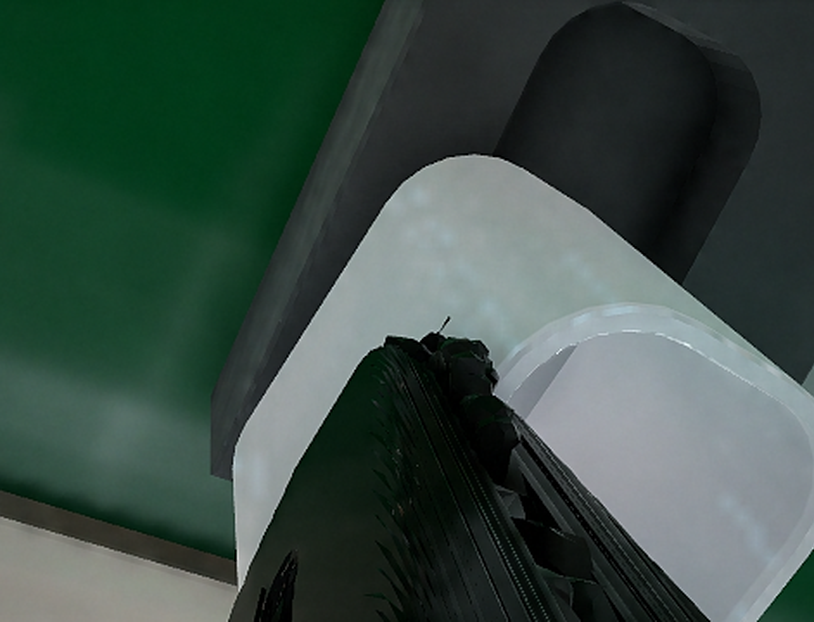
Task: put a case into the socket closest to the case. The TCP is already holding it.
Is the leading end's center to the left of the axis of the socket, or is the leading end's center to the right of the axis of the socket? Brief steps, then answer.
Leading end at (426, 372), socket at (592, 218)
Gap along the axis ≈ 12.2 mm
Pushed straight in, it lands at (406, 329)
Its miss has a component of 183.7 px to the left
Scale that way ≈ 8.8 px/mm
Offset = 183.7 / 8.8 = 20.9 mm
=> left
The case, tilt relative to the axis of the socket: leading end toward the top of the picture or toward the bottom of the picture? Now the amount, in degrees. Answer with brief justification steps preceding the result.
Leading end at (426, 372)
10 mm back along its center line: (446, 415)
If it were straight, that would be at (446, 414)
The difference has a component of 2.0 px toward the bottom of the picture
At about 9.87 px/mm, that's 2.0 / 9.87 = 0.2 mm
Its rear end leans asin(0.2 / 10) = 1° that way, so its leading end points toward the top of the picture
=> up, 1 deg
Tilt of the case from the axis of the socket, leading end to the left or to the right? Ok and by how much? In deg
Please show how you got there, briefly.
Leading end at (426, 372)
10 mm back along its center line: (446, 415)
If it were straight, that would be at (446, 414)
The difference has a component of 0.5 px to the right
At about 10.69 px/mm, that's 0.5 / 10.69 = 0.0 mm
Its rear end leans asin(0.0 / 10) = 0° that way
=> 0 deg
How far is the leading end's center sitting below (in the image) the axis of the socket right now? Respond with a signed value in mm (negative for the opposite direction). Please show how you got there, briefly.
Leading end at (426, 372), socket at (592, 218)
Gap along the axis ≈ 12.2 mm
Pushed straight in, it lands at (406, 329)
Its miss has a component of 100.6 px toward the bottom of the picture
Scale that way ≈ 8.61 px/mm
Offset = 100.6 / 8.61 = 11.7 mm
=> 11.7
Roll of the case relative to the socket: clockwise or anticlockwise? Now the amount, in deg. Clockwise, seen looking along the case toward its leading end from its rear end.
clockwise, 8 deg
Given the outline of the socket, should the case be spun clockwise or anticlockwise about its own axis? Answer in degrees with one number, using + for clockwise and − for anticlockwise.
-8
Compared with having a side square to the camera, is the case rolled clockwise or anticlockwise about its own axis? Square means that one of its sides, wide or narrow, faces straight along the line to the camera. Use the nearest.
anticlockwise
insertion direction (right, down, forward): [-0.18, -0.33, 0.92]
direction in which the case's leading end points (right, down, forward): [-0.19, -0.35, 0.92]
